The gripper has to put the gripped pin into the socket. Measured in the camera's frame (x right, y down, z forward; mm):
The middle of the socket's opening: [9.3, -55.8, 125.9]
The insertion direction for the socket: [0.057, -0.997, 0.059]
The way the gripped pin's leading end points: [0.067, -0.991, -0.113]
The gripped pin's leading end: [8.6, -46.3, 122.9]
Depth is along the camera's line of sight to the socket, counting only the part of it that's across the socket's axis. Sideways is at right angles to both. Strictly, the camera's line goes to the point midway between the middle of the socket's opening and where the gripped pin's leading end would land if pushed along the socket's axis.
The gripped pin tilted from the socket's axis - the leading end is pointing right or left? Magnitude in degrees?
right, 1°
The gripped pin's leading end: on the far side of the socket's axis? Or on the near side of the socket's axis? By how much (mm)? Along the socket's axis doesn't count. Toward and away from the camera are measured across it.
near side, 2.5 mm
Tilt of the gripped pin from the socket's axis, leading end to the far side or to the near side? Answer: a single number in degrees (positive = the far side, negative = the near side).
-10
